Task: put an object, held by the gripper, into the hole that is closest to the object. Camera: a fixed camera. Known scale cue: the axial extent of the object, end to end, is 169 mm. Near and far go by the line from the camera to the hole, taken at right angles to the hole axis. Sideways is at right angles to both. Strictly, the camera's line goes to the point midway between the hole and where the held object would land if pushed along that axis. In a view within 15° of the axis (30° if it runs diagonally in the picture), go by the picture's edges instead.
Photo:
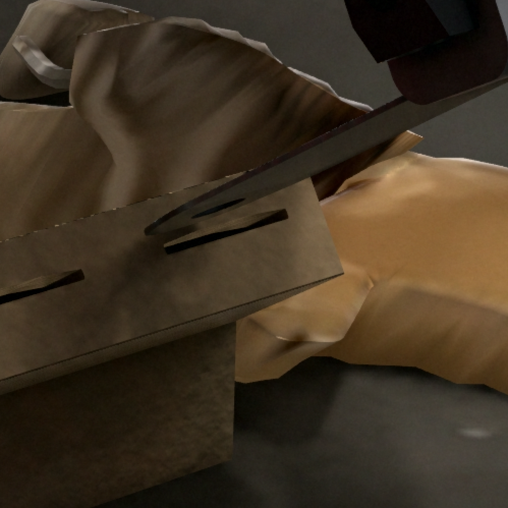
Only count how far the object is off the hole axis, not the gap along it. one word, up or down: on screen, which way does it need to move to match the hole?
down
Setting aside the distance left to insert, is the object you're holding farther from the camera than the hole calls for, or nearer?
Nearer
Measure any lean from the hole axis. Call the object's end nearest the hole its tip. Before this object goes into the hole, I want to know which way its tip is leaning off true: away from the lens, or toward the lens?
Toward the lens
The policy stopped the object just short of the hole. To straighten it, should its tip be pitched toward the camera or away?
Its tip should be pitched away from the camera.
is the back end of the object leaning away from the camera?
yes
